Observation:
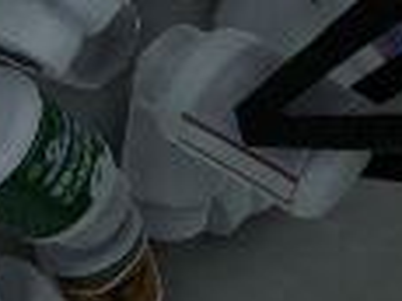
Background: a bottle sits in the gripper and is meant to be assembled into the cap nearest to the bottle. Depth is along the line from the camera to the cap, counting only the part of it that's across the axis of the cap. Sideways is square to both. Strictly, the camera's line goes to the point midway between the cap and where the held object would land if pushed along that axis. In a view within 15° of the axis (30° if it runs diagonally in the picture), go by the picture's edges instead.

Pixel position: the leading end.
[164, 64]
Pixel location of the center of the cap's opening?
[103, 43]
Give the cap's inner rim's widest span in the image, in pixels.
90 px
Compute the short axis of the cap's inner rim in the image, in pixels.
57 px
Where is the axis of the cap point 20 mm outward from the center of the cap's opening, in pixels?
[142, 55]
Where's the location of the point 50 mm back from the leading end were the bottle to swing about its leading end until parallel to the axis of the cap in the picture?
[277, 106]
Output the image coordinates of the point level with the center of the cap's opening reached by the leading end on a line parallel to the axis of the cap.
[95, 42]
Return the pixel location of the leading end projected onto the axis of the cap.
[172, 65]
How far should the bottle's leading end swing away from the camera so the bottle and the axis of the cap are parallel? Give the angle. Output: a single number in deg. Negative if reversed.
6
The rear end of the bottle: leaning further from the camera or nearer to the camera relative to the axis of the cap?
further
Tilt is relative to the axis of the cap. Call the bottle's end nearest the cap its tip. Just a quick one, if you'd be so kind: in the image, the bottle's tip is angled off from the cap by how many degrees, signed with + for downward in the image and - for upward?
-7°
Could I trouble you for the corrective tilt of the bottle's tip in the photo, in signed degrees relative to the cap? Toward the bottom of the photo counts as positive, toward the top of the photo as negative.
+7°
